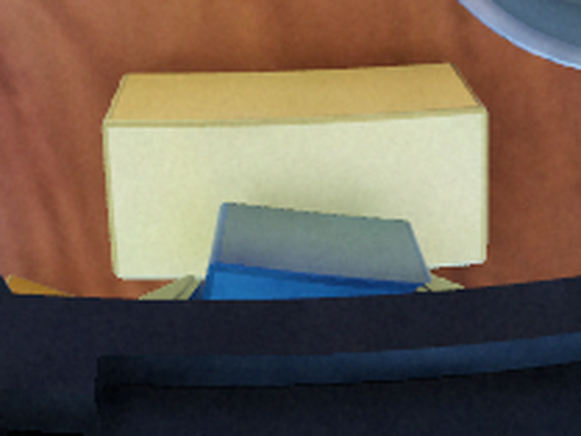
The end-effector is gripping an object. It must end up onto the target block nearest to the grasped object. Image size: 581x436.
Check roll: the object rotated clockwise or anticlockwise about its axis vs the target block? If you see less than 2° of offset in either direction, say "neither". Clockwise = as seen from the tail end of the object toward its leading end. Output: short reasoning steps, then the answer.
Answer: Across its leading end, its midline runs from (208, 285) to (399, 305)
Matched to the target block, that would run from (208, 298) to (400, 292)
So it's rolled about 9° clockwise
Answer: Clockwise
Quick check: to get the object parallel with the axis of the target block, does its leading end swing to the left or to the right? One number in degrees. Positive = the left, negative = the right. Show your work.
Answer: Leading end at (304, 297)
10 mm back along its center line: (305, 322)
If it were straight, that would be at (307, 326)
The difference has a component of 1.2 px to the left
At about 6.93 px/mm, that's 1.2 / 6.93 = 0.2 mm
Its tail end leans asin(0.2 / 10) = 1° that way, so its leading end points to the right
Answer: 1
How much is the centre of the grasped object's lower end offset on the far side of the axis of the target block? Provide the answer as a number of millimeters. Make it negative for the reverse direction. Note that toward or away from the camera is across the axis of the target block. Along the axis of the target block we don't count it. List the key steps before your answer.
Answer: Leading end at (304, 297), target block at (298, 200)
Gap along the axis ≈ 8.6 mm
Pushed straight on, it lands at (302, 273)
Its miss has a component of 73.0 px further from the camera
Scale that way ≈ 5.46 px/mm
Offset = 73.0 / 5.46 = 13.4 mm
Answer: 13.4
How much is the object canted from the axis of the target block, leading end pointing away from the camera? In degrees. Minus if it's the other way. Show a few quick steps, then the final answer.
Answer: If it were straight, the object would be seen about 27° from end-on
It's seen about 23° from end-on
Its tail end leans 27 - 23 = 4° nearer to the camera, so its leading end points further from the camera
Answer: 4
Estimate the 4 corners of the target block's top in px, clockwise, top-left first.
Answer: (100, 120), (488, 105), (488, 265), (112, 280)
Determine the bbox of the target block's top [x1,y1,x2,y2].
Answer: [100, 105, 488, 280]
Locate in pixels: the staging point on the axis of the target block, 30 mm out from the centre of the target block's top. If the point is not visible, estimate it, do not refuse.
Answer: (306, 282)
